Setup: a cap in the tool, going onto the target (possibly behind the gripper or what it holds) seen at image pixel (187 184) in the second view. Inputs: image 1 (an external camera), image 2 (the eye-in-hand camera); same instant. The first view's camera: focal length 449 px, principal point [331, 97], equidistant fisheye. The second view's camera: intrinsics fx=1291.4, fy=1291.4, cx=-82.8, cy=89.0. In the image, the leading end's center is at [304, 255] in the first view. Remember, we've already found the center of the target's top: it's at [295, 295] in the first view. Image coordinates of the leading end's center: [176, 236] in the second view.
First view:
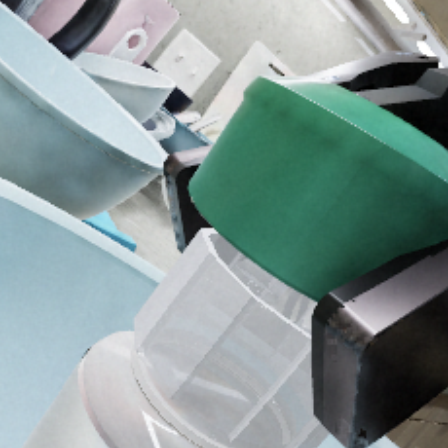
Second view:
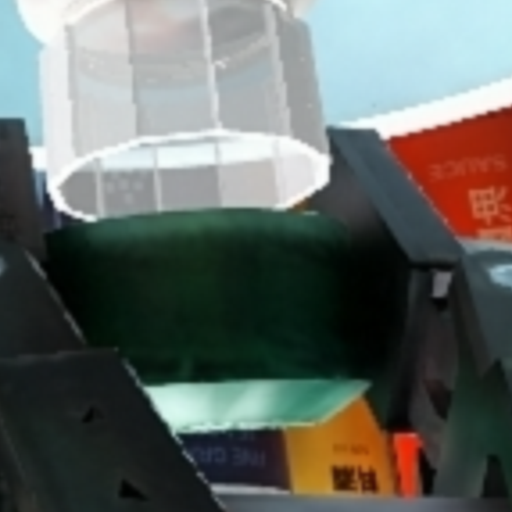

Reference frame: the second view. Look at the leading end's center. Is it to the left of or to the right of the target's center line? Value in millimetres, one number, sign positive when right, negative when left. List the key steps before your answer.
Leading end at [176, 236], target at [187, 184]
Gap along the axis ≈ 5.9 mm
Pushed straight on, it lands at [172, 191]
Its miss has a component of 15.6 px left
Scale that way ≈ 8.24 px/mm
Offset = 15.6 / 8.24 = 1.9 mm
Final answer: -1.9

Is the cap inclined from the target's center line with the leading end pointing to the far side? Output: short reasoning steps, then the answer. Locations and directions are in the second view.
If it were straight, the cap would be seen about 72° from end-on
It's seen about 79° from end-on
Its back end leans 79 - 72 = 7° to the far side, so its leading end points to the near side
Final answer: No

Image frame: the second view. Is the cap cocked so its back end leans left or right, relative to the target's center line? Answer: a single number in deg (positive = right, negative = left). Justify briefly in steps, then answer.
Leading end at [176, 236]
20 mm back along its center line: [195, 404]
If it were straight, that would be at [193, 401]
The difference has a component of 0.9 px right
At about 8.71 px/mm, that's 0.9 / 8.71 = 0.1 mm
Its back end leans asin(0.1 / 20) = 0° that way
Final answer: 0

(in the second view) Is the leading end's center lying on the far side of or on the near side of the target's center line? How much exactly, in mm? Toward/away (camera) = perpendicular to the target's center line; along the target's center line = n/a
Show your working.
The second view: leading end at [176, 236], target at [187, 184]
The first view: leading end at [304, 255], target at [295, 295]
Let g be the gap along the axis, d the offset away from the second view's camera, and s the offset to the right in the second view
s ≈ -1.9 mm
In the second view it looks 6.2 mm out along the axis: 0.94 g + 0.34 d = 6.2
In the first view it looks 5.6 mm out along the axis: 0.98 g - 0.16 d - 0.09 s = 5.6
Solving: g = 5.9 mm, d = 2.0 mm
Final answer: Far side, 2.0 mm
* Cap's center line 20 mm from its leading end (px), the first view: [377, 142]
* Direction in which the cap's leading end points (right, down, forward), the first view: [-0.54, 0.83, -0.12]
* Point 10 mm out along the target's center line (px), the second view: [195, 263]
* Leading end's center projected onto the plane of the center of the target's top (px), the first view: [280, 285]
